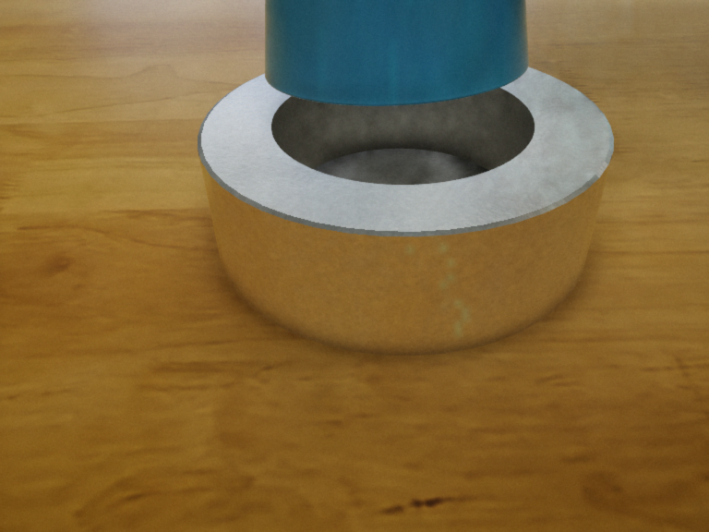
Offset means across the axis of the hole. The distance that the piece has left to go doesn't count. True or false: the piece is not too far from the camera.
False
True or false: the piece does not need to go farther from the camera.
True
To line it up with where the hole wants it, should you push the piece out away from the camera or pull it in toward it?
Pull in
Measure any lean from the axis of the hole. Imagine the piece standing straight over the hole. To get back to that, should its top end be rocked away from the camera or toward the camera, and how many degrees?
Toward the camera, 6 degrees.
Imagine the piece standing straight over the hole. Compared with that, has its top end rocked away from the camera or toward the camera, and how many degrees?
Away from the camera, 6 degrees.
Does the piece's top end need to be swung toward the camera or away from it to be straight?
The top end needs to be swung toward the camera.
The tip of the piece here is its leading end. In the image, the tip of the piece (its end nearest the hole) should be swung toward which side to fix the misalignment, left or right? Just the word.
left
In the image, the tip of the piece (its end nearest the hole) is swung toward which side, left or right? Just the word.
right
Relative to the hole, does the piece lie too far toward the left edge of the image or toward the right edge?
It lies too far toward the left edge.
